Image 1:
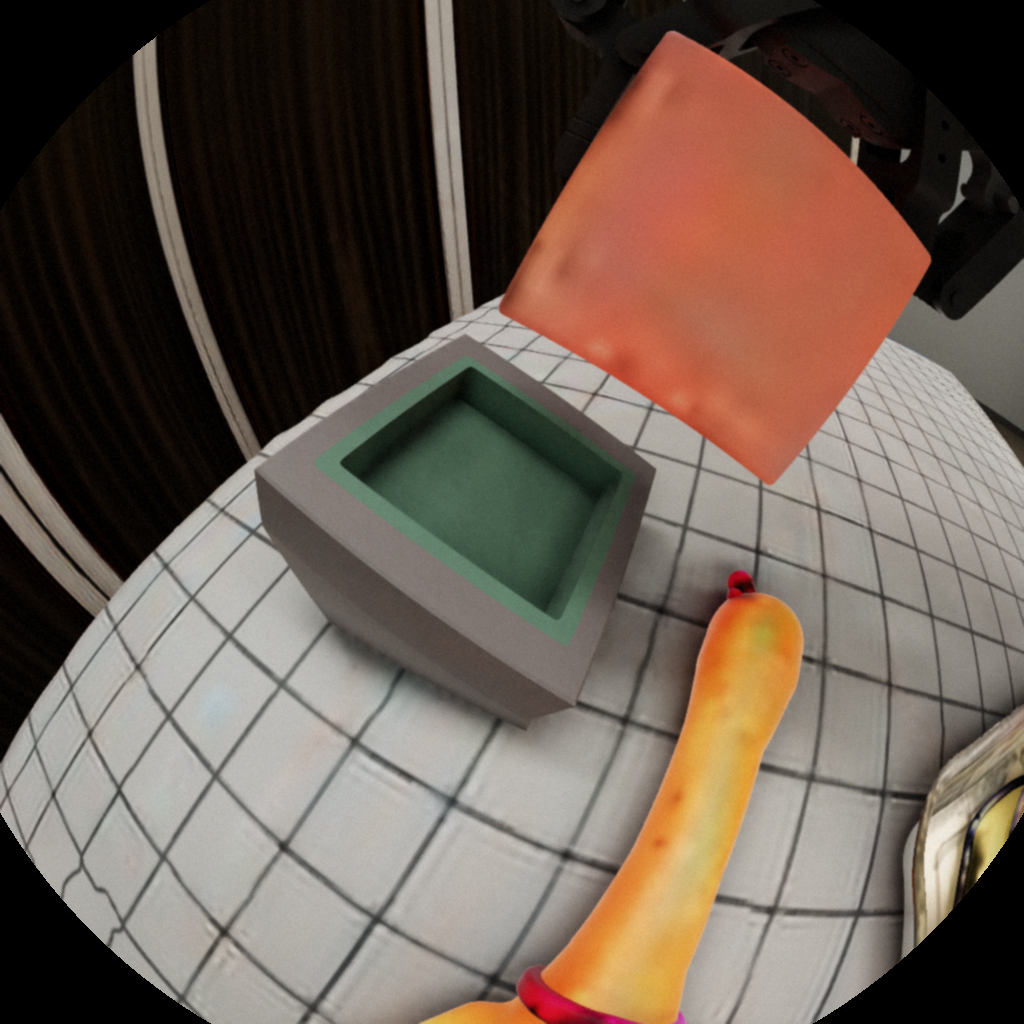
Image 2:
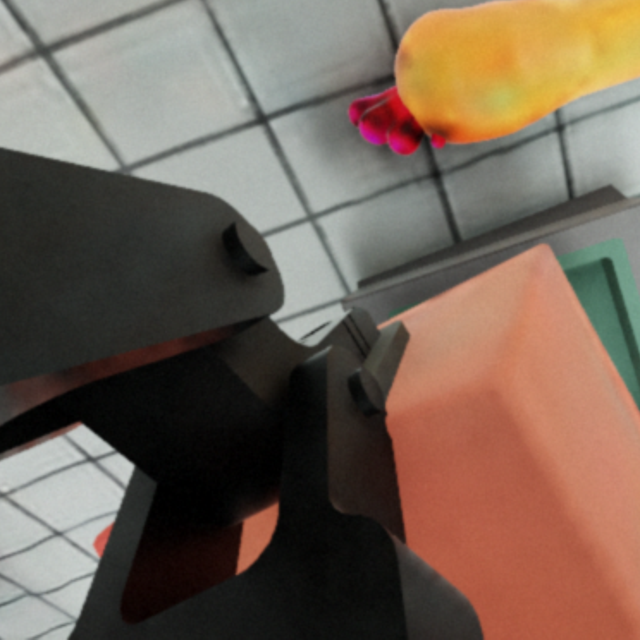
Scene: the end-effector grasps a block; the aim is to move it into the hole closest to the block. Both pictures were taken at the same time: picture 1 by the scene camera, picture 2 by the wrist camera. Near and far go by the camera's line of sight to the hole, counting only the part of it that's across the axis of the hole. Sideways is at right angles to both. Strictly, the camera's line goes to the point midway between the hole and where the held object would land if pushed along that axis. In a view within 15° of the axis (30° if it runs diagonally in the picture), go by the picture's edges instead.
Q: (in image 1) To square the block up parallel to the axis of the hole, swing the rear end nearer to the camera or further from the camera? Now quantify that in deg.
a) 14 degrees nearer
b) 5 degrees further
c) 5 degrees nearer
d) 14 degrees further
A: a
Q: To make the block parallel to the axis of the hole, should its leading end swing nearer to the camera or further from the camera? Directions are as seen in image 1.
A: Further
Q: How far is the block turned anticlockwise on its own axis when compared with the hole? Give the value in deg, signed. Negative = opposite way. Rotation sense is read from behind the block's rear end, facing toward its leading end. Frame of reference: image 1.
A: 11
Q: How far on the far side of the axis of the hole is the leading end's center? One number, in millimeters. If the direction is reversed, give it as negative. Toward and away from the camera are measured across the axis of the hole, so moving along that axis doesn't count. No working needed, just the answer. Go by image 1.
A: 15.0
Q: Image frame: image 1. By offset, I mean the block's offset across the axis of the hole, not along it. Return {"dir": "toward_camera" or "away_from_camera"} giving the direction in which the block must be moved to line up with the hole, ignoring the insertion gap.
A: {"dir": "toward_camera"}
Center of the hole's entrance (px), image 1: x=505, y=467
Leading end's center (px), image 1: x=634, y=364
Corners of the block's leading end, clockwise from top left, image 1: x=493, y=312, x=534, y=292, x=700, y=394, x=772, y=491
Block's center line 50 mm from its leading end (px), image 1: x=732, y=215
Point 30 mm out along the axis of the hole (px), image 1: x=552, y=395
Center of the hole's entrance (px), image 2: x=537, y=385
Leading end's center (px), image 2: x=487, y=420
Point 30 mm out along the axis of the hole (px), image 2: x=551, y=423
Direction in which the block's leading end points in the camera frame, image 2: [0.28, -0.30, 0.91]
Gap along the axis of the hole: 44.3 mm
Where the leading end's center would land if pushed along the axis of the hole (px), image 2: x=483, y=365
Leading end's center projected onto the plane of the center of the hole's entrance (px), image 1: x=556, y=465
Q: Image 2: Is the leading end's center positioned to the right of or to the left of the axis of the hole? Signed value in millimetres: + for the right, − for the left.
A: -16.1
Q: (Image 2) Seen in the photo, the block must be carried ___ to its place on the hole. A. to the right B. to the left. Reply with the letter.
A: A
